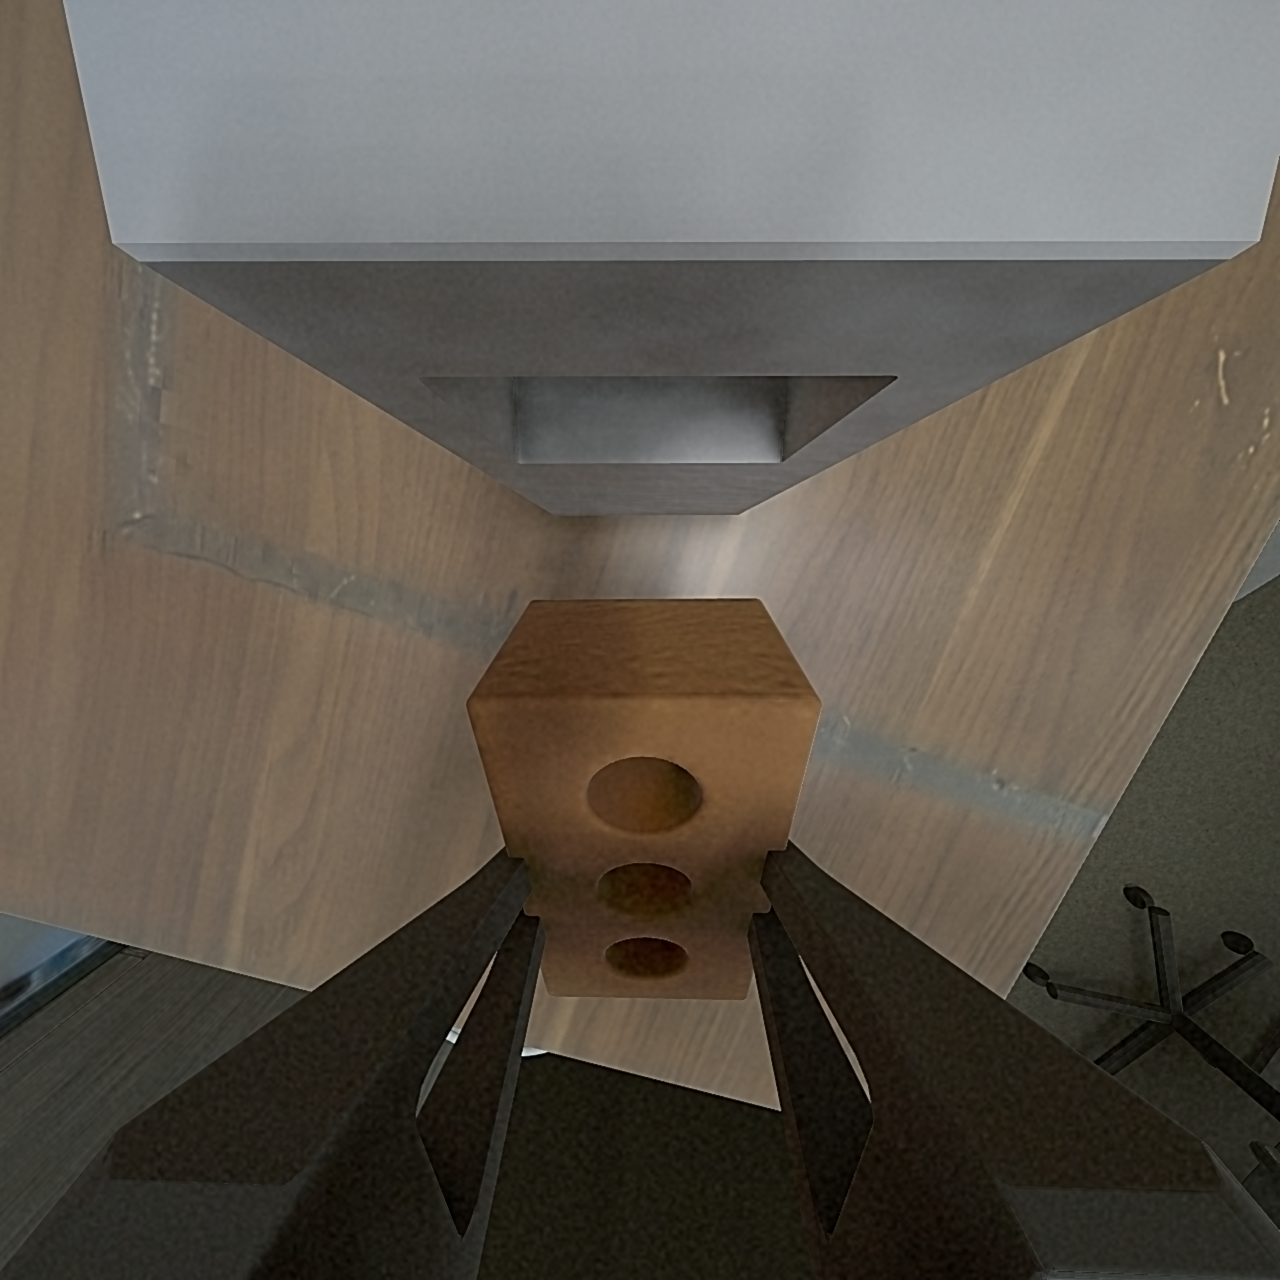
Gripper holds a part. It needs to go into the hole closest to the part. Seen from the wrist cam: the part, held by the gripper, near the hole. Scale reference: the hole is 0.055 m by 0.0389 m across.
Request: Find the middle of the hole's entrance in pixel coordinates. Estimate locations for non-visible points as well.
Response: (652,432)

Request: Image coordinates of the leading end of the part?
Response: (643,637)

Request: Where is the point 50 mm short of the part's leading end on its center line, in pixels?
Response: (645,812)

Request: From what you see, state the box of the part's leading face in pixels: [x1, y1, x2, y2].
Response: [461, 596, 826, 699]

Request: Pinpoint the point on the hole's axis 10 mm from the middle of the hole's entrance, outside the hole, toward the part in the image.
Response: (652,497)

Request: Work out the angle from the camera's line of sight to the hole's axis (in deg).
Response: 73 degrees

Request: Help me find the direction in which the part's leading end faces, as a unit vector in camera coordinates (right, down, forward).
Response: [-0.02, -0.87, -0.49]

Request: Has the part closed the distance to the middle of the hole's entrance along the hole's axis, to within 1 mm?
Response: No

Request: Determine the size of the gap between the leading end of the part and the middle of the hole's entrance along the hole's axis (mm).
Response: 34 mm

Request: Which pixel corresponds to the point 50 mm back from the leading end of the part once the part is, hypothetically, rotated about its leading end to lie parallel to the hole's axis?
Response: (644,870)

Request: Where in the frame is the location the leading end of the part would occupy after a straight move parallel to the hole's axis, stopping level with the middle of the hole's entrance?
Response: (643,443)

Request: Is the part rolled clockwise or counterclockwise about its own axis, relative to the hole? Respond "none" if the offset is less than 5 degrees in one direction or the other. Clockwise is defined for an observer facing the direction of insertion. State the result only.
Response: none

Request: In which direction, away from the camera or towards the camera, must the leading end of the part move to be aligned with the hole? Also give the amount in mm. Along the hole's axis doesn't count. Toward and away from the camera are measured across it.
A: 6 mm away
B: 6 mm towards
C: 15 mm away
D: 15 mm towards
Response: B

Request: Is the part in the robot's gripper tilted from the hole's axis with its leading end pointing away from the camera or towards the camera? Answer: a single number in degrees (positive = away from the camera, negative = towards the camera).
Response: -19

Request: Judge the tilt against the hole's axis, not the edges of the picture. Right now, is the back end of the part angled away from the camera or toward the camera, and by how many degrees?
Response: Away from the camera, 19 degrees

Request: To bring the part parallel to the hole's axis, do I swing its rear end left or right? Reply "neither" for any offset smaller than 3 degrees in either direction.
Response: neither
